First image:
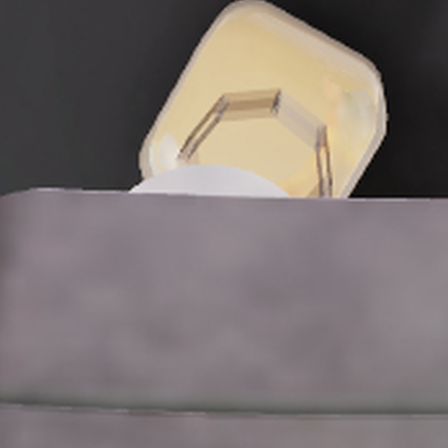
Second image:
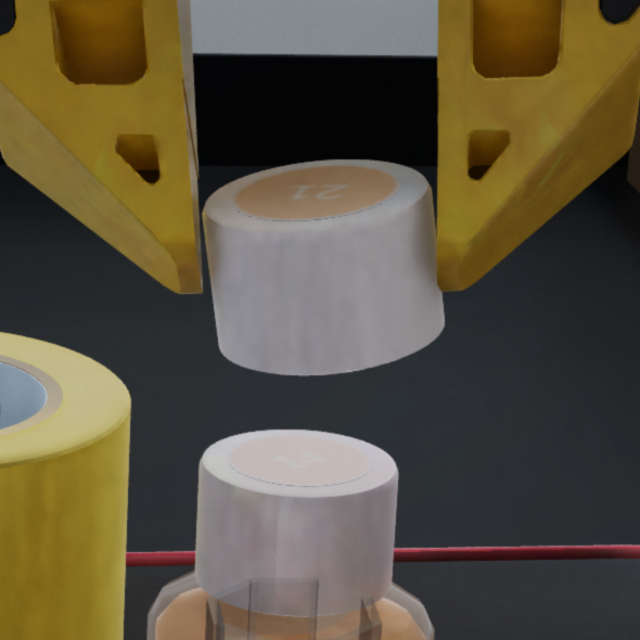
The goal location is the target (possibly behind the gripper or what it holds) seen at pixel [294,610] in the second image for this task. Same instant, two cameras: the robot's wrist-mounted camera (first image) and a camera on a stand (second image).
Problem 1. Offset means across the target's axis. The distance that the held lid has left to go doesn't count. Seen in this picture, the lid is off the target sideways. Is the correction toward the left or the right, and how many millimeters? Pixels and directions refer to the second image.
Toward the left, 2.9 mm
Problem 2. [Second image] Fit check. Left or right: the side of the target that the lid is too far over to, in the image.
Right
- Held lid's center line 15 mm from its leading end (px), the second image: (319, 221)
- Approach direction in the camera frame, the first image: [0.04, -0.10, 0.99]
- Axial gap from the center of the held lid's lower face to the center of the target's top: 36.4 mm
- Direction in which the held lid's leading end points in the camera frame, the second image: [0.09, 0.92, 0.38]
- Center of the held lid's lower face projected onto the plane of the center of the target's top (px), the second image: (317, 603)
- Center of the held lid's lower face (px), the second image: (332, 334)
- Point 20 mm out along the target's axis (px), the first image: (242, 222)
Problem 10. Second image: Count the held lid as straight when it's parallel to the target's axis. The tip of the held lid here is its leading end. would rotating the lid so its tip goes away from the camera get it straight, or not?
no
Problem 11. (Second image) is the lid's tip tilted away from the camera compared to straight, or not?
yes
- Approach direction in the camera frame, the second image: [-0.06, 0.94, 0.34]
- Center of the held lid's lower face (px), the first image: (206, 280)
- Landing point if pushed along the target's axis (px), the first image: (232, 198)
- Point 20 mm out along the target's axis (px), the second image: (301, 463)
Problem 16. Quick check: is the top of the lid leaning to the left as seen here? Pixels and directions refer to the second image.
Yes.
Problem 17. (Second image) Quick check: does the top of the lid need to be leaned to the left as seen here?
No.
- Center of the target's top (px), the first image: (253, 183)
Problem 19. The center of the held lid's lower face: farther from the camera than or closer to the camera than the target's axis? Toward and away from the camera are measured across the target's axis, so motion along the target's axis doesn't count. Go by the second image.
Farther
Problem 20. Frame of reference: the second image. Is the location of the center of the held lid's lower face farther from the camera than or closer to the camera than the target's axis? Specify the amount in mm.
Farther, 2.5 mm
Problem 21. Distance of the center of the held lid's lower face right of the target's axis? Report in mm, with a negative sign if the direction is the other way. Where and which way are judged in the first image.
-2.3
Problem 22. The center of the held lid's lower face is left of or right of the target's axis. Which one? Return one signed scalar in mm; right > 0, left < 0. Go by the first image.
-2.3
